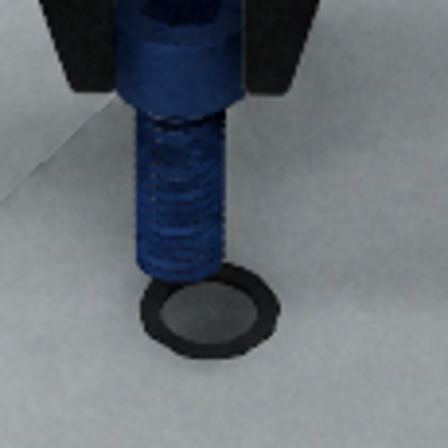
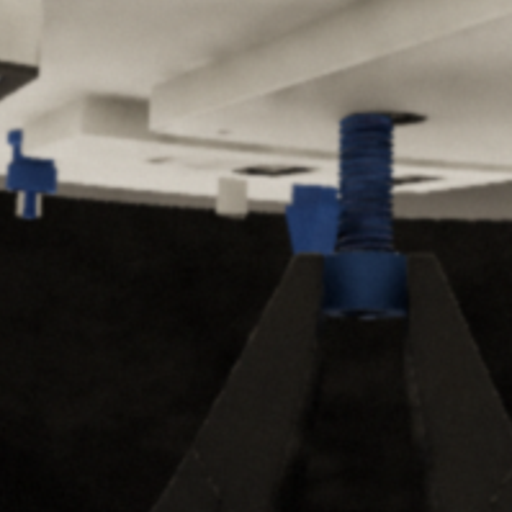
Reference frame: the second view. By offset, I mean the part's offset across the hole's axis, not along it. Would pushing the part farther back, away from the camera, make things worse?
No

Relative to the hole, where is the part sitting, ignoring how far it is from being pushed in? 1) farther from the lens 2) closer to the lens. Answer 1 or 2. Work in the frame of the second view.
2

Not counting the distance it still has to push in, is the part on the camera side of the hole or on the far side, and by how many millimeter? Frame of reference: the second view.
On the camera side, 5.0 mm.

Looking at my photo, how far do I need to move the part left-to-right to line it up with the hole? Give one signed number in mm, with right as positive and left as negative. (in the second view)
+2.9 mm

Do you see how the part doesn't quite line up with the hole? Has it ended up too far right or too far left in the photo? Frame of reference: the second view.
It's ended up too far left.

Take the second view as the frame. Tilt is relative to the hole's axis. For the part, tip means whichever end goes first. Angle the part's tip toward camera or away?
toward

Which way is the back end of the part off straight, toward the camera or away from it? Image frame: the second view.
Toward the camera, by 8°.

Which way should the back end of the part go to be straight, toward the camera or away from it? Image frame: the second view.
Away from the camera, by 8°.
